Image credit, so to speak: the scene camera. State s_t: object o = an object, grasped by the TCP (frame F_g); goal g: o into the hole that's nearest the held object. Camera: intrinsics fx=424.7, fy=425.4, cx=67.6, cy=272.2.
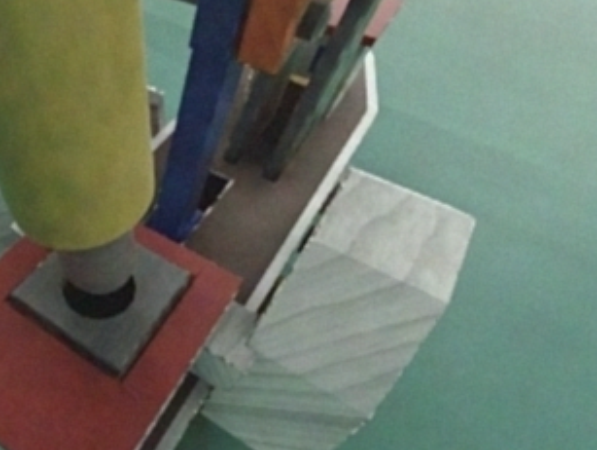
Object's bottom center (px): [101, 268]
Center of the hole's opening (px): [98, 286]
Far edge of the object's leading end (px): [103, 241]
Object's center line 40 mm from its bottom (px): [49, 79]
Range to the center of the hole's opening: 8.4 cm
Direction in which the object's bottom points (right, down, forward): [0.22, 0.54, 0.81]
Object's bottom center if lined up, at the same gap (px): [99, 276]
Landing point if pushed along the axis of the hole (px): [101, 278]
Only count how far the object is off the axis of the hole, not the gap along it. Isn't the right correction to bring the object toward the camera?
Yes
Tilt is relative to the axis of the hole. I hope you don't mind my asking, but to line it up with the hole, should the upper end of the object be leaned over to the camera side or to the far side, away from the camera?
Far side
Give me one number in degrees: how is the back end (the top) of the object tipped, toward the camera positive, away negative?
+1.8°
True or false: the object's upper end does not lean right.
true
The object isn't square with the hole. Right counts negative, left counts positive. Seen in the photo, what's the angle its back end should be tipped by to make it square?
-11.2°
